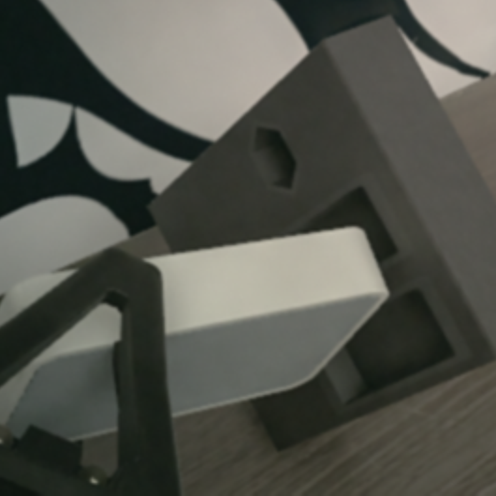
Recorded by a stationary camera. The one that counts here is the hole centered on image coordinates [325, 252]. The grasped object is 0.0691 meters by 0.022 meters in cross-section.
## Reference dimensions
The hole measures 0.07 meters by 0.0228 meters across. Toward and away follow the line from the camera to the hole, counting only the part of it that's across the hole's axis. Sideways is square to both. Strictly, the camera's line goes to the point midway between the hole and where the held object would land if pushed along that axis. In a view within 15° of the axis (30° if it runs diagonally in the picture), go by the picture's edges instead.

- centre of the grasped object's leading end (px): (337, 307)
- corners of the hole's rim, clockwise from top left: (262, 254), (361, 183), (398, 251), (294, 314)
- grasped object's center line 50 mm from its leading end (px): (185, 338)
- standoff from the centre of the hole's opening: 6.4 mm
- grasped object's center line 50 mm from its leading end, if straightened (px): (202, 384)
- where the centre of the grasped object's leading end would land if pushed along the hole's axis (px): (353, 299)

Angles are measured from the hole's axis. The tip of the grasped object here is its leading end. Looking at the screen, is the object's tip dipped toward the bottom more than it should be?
Yes

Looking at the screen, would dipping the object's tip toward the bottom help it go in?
No

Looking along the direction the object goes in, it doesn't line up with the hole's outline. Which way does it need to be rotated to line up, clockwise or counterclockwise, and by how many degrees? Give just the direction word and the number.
clockwise 11

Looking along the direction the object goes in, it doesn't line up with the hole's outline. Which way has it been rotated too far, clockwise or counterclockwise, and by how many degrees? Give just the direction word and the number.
counterclockwise 11

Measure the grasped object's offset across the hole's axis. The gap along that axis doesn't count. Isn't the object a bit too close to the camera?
Yes
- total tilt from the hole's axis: 16°
